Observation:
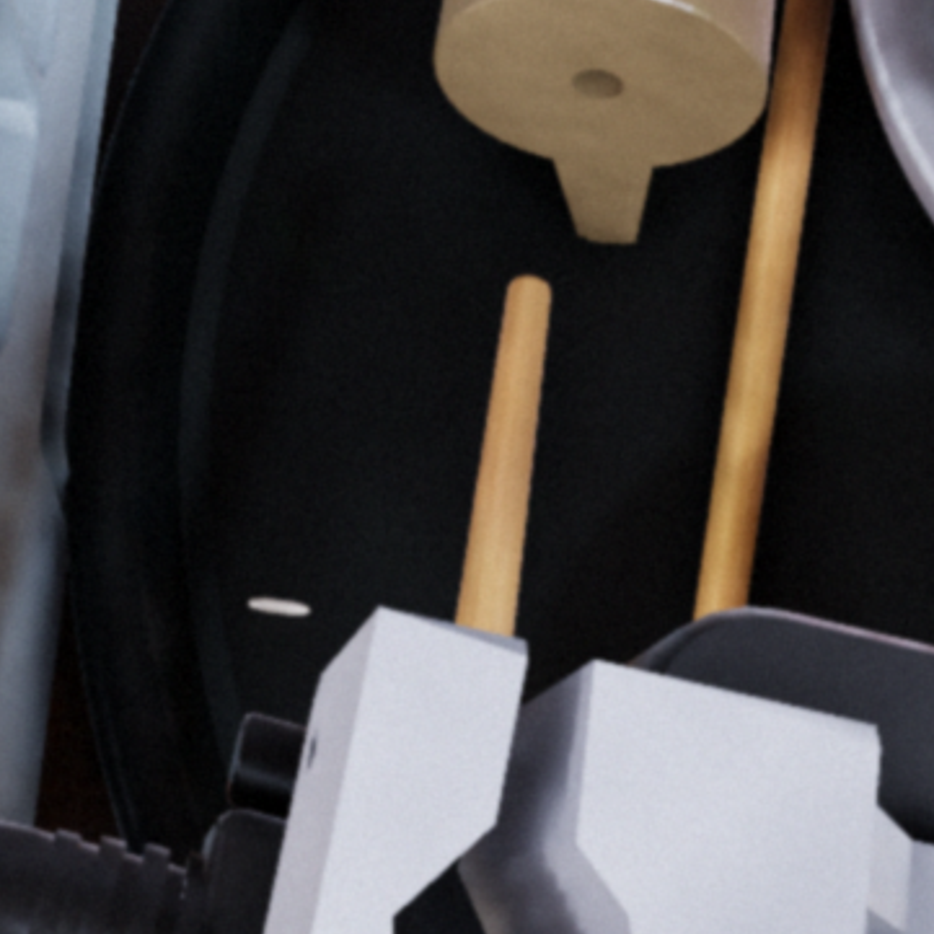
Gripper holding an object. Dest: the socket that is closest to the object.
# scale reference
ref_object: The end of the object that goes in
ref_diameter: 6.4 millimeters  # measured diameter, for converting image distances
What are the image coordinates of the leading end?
[530, 284]
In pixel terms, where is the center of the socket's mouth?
[597, 84]
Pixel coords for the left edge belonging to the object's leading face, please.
[508, 281]
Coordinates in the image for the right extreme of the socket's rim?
[624, 87]
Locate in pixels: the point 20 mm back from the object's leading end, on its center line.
[512, 418]
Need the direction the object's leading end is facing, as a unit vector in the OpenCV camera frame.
[0.15, -0.79, 0.60]
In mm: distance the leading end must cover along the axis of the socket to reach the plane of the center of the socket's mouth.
33 mm
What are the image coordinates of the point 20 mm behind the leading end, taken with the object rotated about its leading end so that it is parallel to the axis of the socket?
[509, 427]
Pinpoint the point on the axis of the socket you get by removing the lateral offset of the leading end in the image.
[569, 297]
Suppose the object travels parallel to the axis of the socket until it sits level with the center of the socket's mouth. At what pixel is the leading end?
[561, 70]
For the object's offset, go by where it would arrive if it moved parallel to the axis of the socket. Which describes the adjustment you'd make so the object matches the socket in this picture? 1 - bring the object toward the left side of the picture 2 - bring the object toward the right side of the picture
2
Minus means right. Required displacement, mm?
-5 mm
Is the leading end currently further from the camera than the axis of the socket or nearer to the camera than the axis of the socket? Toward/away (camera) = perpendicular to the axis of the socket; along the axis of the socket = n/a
Nearer
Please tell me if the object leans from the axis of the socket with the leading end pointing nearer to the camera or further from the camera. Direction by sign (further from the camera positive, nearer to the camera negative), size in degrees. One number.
7
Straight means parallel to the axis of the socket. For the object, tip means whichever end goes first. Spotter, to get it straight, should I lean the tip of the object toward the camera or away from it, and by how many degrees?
Toward the camera, 7°
